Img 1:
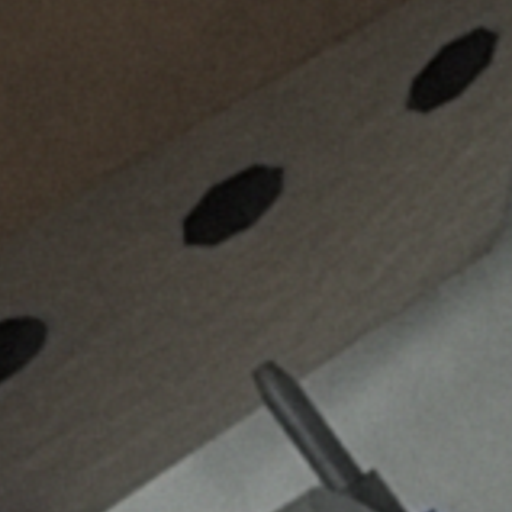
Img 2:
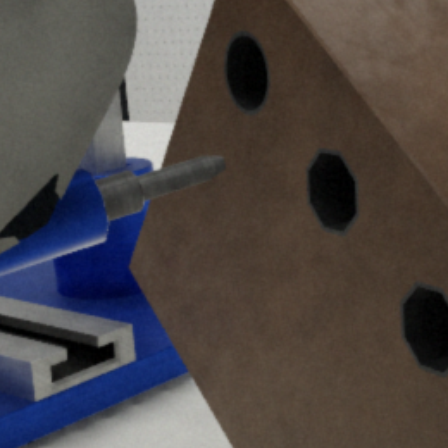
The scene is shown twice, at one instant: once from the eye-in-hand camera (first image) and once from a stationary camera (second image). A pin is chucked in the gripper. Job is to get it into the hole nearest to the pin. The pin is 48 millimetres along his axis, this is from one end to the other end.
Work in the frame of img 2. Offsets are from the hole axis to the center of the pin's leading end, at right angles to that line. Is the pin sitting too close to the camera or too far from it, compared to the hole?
Too far
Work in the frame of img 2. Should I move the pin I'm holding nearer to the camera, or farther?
I should move it nearer.
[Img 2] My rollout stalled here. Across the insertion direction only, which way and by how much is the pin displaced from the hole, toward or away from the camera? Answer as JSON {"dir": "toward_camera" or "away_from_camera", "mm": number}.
{"dir": "away_from_camera", "mm": 3}
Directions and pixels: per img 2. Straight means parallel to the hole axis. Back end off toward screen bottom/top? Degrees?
Toward screen bottom, 7°
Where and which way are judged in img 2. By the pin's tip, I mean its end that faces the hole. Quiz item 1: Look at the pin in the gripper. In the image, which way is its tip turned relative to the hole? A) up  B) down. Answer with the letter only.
A
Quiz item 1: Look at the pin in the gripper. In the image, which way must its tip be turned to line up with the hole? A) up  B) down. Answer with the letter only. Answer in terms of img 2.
B
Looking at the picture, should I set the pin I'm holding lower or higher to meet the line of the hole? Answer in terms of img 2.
lower
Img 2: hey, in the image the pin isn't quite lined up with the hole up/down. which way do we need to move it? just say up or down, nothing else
down
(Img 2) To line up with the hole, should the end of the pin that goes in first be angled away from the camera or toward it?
away
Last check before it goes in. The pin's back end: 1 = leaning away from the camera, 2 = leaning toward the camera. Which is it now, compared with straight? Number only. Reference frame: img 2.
1
